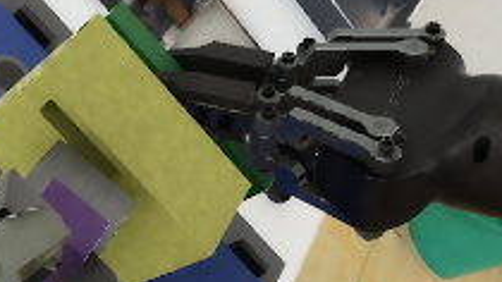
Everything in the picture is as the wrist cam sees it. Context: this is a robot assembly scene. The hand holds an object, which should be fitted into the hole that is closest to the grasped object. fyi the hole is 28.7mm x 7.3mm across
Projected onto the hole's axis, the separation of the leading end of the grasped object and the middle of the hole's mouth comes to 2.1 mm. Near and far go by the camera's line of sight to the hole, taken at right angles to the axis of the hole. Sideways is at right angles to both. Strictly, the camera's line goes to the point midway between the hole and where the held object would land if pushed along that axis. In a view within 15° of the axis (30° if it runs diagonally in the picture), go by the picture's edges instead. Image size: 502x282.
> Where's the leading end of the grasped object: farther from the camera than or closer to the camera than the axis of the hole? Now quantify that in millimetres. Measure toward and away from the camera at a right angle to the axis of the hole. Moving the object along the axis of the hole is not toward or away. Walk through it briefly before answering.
Leading end at (94, 174), hole at (80, 143)
Gap along the axis ≈ 2.1 mm
Pushed straight in, it lands at (98, 169)
Its miss has a component of 10.0 px farther from the camera
Scale that way ≈ 2.4 px/mm
Offset = 10.0 / 2.4 = 4.2 mm
Answer: Farther, 4.2 mm

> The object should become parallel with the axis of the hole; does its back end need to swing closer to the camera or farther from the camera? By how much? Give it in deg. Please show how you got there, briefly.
Leading end at (94, 174)
10 mm back along its center line: (77, 196)
If it were straight, that would be at (76, 197)
The difference has a component of 0.8 px closer to the camera
At about 2.32 px/mm, that's 0.8 / 2.32 = 0.3 mm
Its back end leans asin(0.3 / 10) = 2° that way, so its leading end points farther from the camera
Answer: Farther, 2°

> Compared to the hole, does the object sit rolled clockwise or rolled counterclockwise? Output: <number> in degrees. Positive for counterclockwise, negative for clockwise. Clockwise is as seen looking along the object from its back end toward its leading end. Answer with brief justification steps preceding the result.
Across its leading end, its midline runs from (55, 142) to (132, 206)
Matched to the hole, that would run from (60, 137) to (127, 210)
So it's rolled about 11° counterclockwise
Answer: 11

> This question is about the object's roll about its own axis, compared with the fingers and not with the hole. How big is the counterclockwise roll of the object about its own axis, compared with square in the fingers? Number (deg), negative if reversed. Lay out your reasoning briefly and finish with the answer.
Across its leading end, its midline runs from (55, 142) to (132, 206)
Square in the fingers, that would run from (61, 137) to (127, 210)
So it's rolled about 12° counterclockwise
Answer: 12

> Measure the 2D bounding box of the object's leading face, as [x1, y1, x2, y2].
[51, 136, 138, 211]

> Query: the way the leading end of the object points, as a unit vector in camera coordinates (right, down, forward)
[0.47, -0.61, 0.64]
